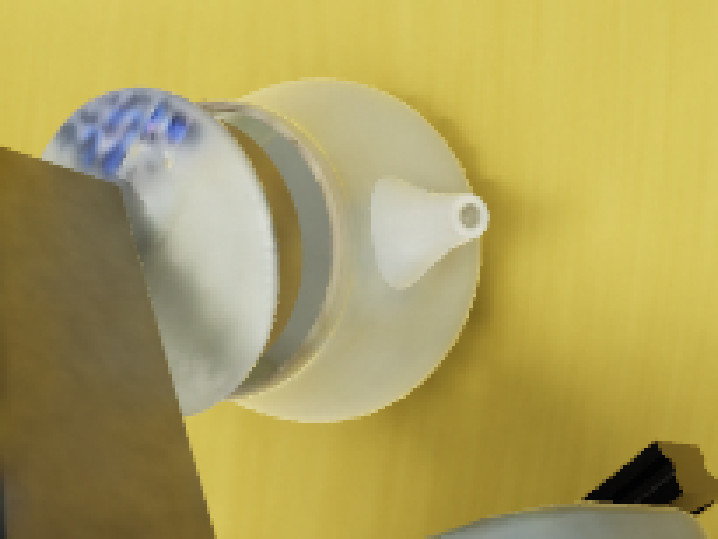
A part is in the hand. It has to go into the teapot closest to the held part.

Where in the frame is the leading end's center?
[193, 246]
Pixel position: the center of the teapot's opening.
[202, 250]
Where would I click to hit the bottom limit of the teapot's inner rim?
[199, 390]
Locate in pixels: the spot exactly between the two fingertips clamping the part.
[11, 214]
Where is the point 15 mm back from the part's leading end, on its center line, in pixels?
[141, 255]
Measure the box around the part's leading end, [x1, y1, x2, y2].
[99, 114, 303, 376]
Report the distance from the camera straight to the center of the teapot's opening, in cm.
20.8 cm
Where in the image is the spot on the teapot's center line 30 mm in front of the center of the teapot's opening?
[113, 248]
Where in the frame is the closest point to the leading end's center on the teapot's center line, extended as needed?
[182, 249]
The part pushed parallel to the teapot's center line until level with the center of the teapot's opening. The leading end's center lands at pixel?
[213, 246]
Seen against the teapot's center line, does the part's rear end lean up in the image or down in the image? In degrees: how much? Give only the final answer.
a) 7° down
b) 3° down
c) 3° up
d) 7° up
a
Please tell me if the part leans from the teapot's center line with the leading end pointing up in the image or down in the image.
up
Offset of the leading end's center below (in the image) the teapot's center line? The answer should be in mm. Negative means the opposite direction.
-0.7
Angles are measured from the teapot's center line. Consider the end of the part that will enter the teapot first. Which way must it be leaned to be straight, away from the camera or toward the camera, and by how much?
Away from the camera, 7°
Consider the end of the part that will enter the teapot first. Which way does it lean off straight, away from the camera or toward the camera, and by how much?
Toward the camera, 7°
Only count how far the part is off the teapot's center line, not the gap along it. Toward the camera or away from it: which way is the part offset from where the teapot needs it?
Toward
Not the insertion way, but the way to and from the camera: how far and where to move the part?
2.6 mm farther from the camera
